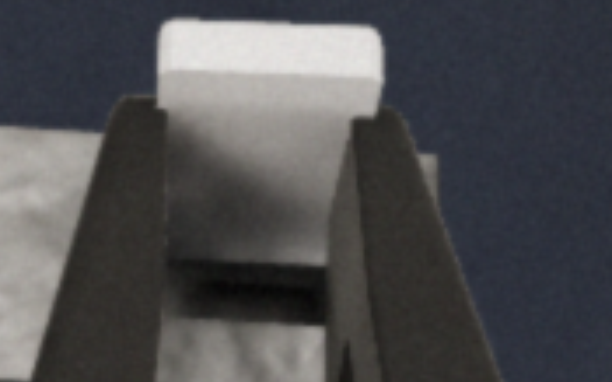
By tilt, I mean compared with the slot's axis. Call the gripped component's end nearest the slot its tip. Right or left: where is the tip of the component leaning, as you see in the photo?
right
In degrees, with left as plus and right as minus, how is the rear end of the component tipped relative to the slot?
+4.8°
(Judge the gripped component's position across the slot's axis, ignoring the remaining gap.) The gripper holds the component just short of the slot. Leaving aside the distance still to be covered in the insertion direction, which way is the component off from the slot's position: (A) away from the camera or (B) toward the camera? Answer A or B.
A
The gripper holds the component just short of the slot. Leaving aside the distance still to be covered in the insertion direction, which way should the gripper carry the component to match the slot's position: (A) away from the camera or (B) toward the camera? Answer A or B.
B
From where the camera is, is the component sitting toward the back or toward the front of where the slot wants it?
back
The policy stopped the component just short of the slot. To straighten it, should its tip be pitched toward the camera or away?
Its tip should be pitched away from the camera.
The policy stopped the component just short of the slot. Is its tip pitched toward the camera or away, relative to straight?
Its tip is pitched toward the camera.
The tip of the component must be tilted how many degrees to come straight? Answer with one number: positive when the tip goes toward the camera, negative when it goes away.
-4.0°
